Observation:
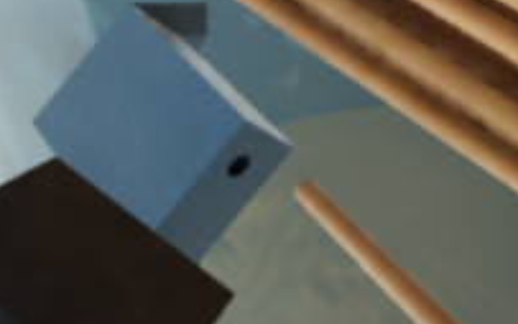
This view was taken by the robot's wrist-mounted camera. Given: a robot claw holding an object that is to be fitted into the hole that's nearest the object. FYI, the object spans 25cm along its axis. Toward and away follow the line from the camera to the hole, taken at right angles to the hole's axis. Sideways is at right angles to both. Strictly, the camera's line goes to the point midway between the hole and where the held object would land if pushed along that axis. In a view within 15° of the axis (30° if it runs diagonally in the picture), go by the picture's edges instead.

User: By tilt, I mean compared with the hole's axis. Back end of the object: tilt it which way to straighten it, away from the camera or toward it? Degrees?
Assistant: Toward the camera, 6°
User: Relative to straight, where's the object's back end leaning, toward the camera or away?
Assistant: It's leaning away from the camera.
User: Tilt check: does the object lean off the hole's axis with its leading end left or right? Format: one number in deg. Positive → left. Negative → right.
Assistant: 0
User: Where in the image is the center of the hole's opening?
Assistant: (238, 166)
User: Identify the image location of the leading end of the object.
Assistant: (301, 186)
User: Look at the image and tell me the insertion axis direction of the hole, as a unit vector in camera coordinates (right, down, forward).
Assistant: [-0.61, -0.51, 0.60]
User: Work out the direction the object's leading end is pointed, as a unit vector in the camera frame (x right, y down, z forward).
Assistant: [-0.64, -0.57, 0.51]
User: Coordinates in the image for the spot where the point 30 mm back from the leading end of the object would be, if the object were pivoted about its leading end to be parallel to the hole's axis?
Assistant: (393, 279)
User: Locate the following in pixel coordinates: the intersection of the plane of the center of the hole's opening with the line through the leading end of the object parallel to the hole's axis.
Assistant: (264, 149)
